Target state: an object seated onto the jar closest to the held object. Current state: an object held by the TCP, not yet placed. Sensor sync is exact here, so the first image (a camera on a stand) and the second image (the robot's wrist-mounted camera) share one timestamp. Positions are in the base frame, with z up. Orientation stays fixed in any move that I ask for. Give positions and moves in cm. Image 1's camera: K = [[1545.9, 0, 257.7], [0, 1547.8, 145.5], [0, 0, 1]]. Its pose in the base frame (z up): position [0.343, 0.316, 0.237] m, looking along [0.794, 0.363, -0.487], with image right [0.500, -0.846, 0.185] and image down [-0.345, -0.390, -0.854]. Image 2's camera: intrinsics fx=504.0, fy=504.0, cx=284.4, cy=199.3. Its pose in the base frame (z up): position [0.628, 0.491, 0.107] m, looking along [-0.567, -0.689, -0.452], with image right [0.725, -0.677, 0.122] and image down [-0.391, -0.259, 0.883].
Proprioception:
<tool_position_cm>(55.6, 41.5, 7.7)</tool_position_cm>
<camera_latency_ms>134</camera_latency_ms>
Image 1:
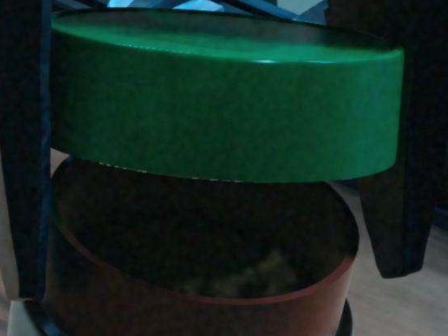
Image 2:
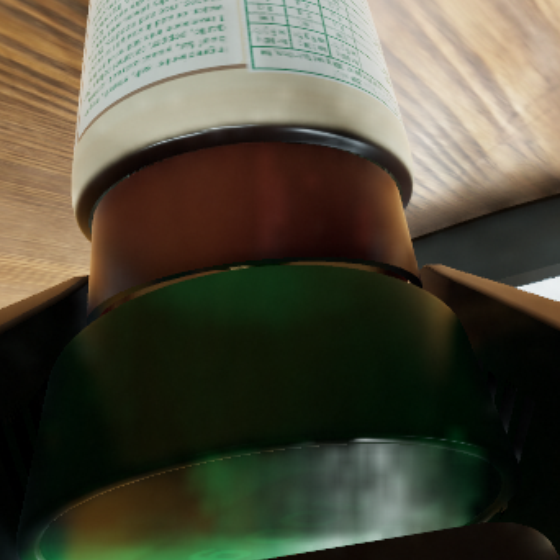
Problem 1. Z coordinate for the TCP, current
7.7 cm
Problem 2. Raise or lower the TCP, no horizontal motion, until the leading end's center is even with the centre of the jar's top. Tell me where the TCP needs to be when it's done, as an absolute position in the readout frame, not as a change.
(55.6, 41.5, 6.4)
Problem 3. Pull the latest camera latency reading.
134 ms
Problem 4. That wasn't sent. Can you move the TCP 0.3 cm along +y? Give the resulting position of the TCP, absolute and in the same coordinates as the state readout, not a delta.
(55.6, 41.8, 7.7)
